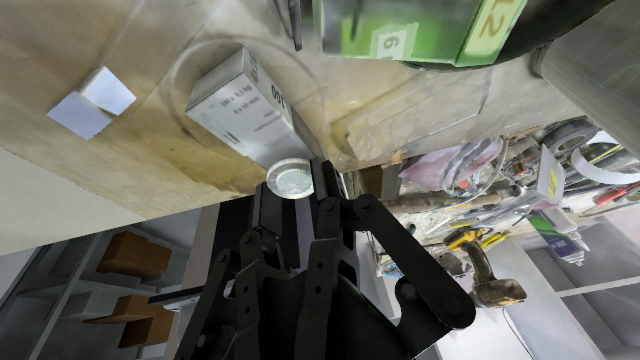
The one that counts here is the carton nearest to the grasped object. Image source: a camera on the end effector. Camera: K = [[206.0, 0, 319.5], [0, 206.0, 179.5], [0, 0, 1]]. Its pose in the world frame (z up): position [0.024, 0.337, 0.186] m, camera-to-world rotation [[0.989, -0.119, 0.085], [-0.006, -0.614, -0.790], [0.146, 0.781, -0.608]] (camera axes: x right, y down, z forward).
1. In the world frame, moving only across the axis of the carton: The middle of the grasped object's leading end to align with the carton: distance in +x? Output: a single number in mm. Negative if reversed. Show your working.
Move right ≈ 0.7 mm, along [1.00, -0.04, 0.00]
Move away from the camera ≈ -3.9 mm, along [-0.04, -1.00, 0.00]
x: 0.7 × 1.0 + -3.9 × -0.04 = 0.9 mm
So: 0.9

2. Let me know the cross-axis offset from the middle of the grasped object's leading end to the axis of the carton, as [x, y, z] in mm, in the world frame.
[0.9, 3.8, 0.0]

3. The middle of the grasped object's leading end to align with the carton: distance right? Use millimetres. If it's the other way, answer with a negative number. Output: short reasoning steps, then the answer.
Leading end at [294, 177], carton at [294, 166]
Gap along the axis ≈ 7.2 mm
Pushed straight on, it lands at [293, 170]
Its miss has a component of 0.9 px left
Scale that way ≈ 1.34 px/mm
Offset = 0.9 / 1.34 = 0.7 mm
So: 0.7

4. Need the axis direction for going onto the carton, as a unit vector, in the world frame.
[0.00, 0.00, -1.00]

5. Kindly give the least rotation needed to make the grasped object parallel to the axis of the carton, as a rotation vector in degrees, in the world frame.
[5, 1, 0]

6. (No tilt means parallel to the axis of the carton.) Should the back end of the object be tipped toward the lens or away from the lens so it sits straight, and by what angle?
Away from the lens, 5°

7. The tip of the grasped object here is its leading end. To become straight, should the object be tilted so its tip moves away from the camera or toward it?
It should be tilted so its tip moves toward the camera.

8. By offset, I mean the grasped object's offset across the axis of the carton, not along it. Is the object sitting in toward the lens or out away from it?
out

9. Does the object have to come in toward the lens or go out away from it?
in

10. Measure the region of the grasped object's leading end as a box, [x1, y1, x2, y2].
[266, 157, 320, 194]

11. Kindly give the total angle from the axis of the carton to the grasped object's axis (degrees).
5
